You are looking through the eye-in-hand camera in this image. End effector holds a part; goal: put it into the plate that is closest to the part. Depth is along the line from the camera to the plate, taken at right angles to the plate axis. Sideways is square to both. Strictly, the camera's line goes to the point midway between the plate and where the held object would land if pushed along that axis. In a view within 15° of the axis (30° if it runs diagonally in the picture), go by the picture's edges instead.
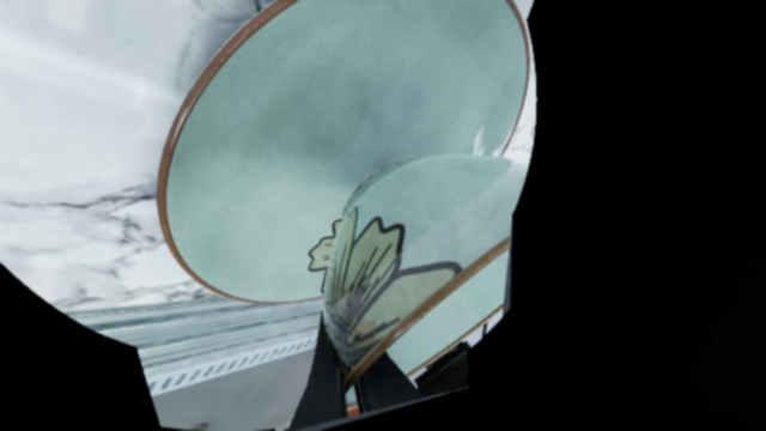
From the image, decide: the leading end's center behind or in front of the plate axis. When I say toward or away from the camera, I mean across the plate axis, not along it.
in front

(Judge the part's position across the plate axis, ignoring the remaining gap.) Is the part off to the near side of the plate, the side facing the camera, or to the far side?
near

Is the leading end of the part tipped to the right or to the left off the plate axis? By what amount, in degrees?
left, 1°
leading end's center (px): (387, 201)
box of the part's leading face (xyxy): [341, 158, 429, 237]
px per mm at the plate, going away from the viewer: 1.0
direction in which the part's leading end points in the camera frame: [-0.53, -0.68, 0.51]

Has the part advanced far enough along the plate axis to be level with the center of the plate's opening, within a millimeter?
no
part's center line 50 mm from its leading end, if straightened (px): (451, 281)
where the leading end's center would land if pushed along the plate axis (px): (374, 184)
